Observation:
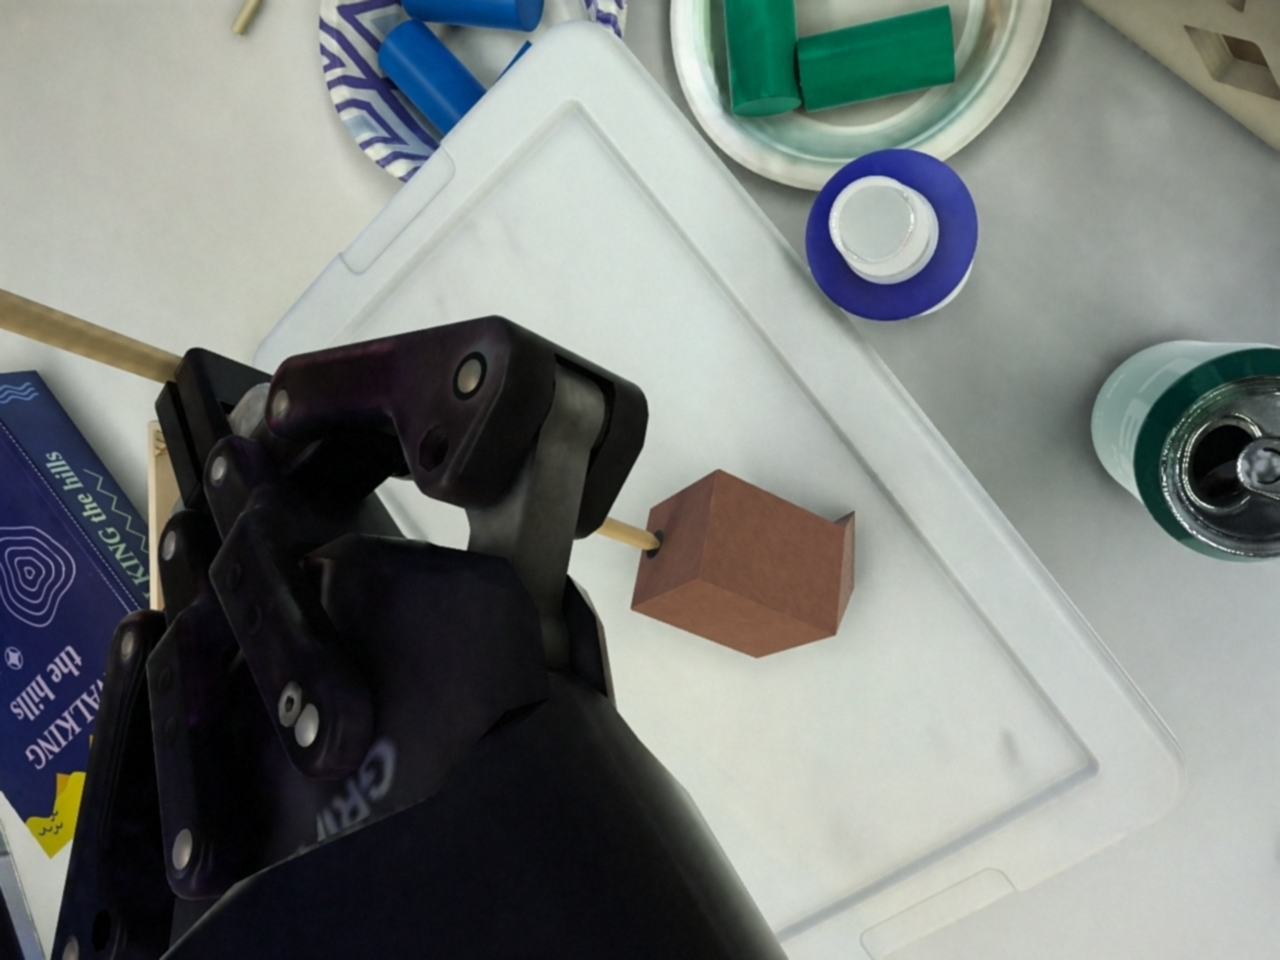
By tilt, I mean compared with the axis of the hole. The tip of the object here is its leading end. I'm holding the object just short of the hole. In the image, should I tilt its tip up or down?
Down
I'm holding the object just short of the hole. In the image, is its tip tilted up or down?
Up
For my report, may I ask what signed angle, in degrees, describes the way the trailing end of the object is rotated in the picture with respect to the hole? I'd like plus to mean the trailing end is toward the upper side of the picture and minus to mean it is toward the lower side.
-2.2°
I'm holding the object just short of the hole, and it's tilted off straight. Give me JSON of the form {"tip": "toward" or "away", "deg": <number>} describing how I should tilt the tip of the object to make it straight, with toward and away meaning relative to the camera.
{"tip": "toward", "deg": 21.4}
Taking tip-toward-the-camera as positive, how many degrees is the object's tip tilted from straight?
-21.4 degrees
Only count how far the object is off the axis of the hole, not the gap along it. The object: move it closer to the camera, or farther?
Farther
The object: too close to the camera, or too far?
Too close
